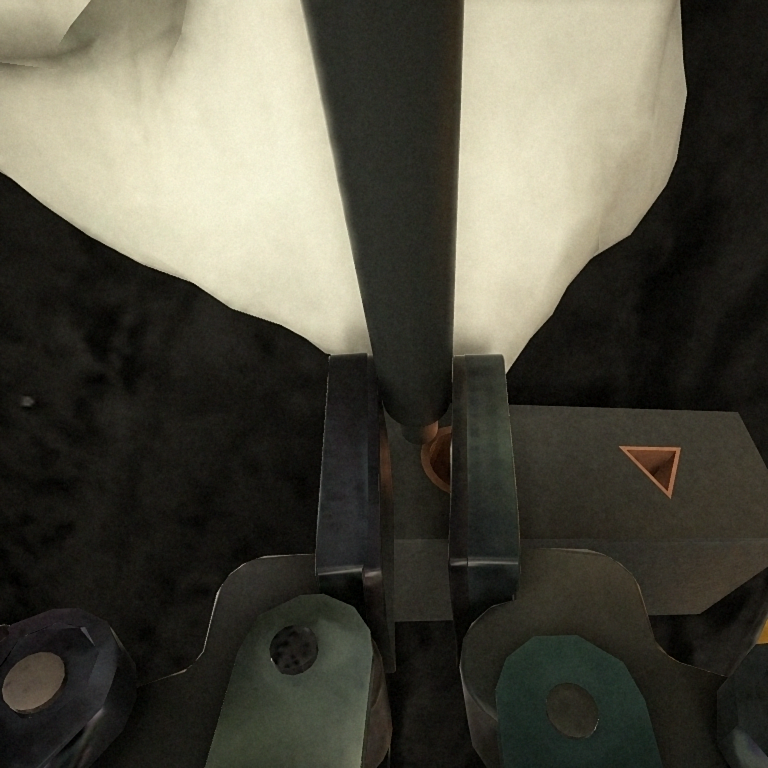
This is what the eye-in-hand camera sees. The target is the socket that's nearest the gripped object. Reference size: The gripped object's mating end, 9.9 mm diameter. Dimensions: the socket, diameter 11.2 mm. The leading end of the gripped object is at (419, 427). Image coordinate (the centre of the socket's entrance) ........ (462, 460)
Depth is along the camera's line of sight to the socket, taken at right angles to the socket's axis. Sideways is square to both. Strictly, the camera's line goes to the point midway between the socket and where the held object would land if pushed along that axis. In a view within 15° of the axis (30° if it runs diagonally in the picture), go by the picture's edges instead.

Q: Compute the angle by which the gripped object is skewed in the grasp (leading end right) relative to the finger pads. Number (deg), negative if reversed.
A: 0
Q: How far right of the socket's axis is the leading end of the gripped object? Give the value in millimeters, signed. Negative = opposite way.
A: -8.5
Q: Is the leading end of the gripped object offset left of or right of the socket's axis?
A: Left
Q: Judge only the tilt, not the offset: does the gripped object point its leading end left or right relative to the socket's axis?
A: Right
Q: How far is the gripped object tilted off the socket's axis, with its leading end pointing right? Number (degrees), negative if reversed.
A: 7
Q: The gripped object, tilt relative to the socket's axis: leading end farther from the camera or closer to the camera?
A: Farther
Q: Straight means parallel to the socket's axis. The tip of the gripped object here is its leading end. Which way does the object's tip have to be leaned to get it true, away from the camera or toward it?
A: Toward
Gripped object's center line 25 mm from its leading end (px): (413, 357)
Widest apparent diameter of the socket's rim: 69 px
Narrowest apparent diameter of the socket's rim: 54 px
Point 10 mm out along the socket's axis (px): (478, 425)
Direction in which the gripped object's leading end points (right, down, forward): [0.08, 0.42, 0.90]
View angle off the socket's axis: 36°
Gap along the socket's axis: 4.0 mm
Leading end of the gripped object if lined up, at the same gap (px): (468, 446)
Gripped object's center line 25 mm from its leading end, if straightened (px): (455, 318)
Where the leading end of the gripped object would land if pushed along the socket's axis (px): (414, 441)
